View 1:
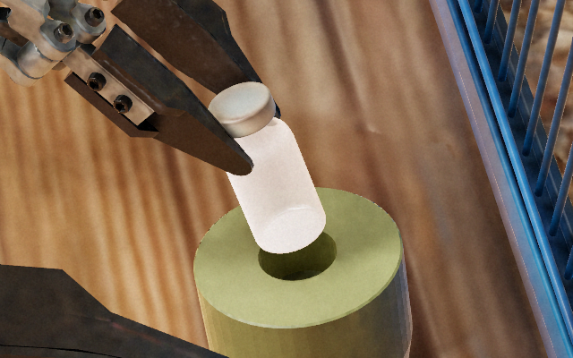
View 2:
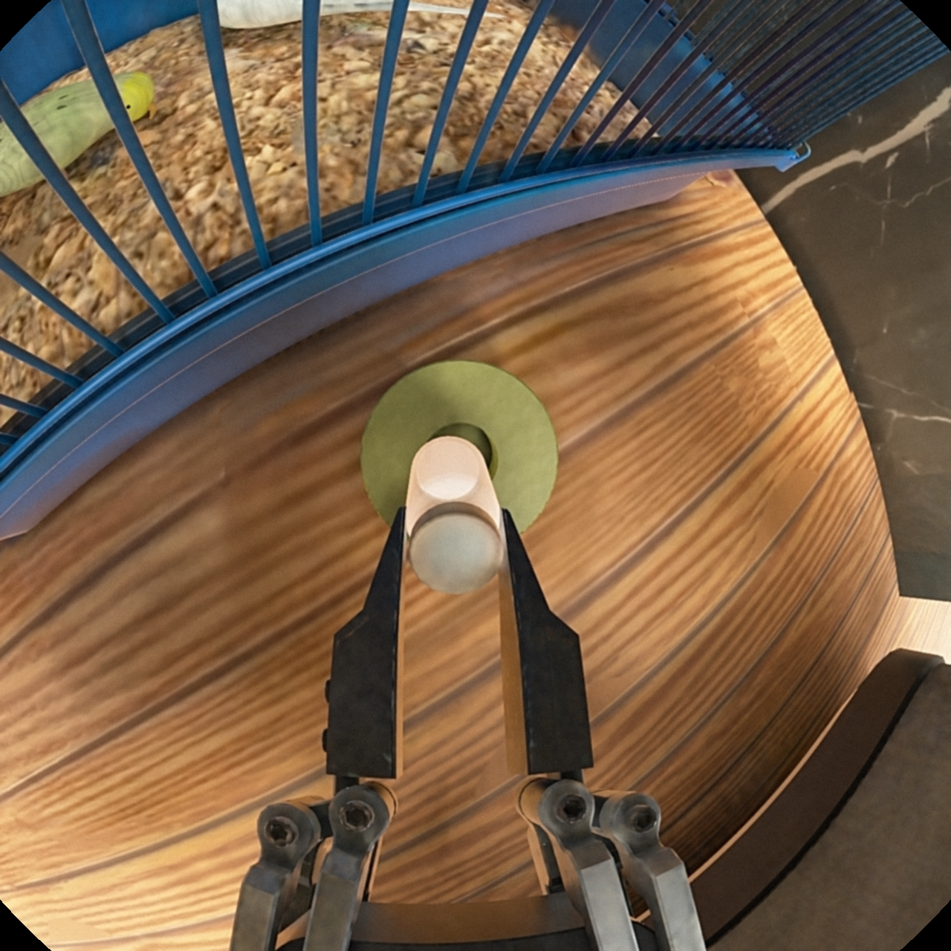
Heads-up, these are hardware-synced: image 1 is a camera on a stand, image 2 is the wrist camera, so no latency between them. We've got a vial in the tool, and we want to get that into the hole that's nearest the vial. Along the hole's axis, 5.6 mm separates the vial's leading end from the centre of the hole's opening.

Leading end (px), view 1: [292, 231]
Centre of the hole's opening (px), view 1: [297, 253]
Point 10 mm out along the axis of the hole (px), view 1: [293, 229]
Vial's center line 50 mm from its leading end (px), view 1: [240, 105]
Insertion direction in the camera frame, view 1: [0.13, 0.77, 0.63]
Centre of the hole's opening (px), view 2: [460, 460]
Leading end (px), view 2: [448, 470]
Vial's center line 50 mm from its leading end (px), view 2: [456, 552]
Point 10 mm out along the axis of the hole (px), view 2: [461, 465]
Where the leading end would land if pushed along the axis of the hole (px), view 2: [448, 467]
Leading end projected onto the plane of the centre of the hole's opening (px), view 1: [294, 244]

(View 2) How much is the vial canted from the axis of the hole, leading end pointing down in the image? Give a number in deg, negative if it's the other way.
-11

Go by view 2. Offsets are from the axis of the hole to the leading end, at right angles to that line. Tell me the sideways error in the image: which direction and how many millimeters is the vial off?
Left, 4 mm

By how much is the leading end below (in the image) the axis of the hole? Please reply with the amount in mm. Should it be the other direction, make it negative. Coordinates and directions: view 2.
2
